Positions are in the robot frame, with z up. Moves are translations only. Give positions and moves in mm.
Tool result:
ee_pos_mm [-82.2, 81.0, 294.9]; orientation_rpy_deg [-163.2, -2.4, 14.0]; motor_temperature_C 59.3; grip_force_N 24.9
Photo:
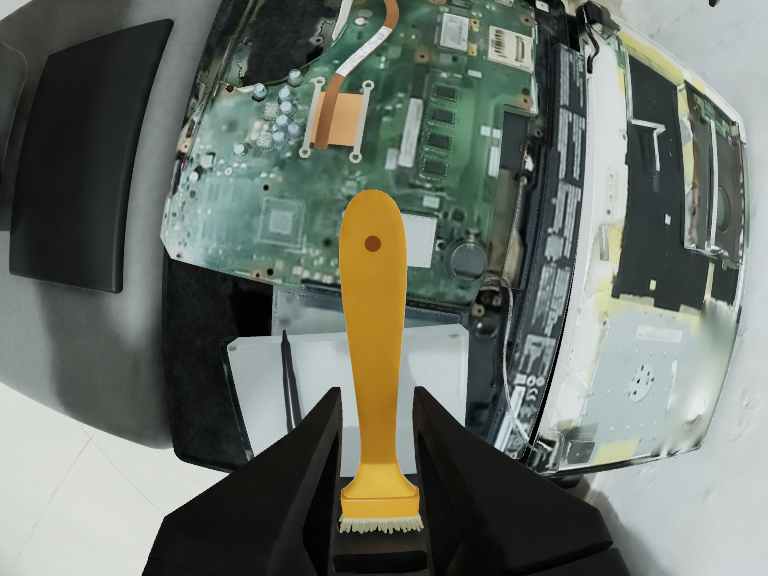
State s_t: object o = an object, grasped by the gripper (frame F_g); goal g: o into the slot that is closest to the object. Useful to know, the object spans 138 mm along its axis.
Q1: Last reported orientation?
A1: [-163.2, -2.4, 14.0]

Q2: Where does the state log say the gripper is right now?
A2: [-82.2, 81.0, 294.9]
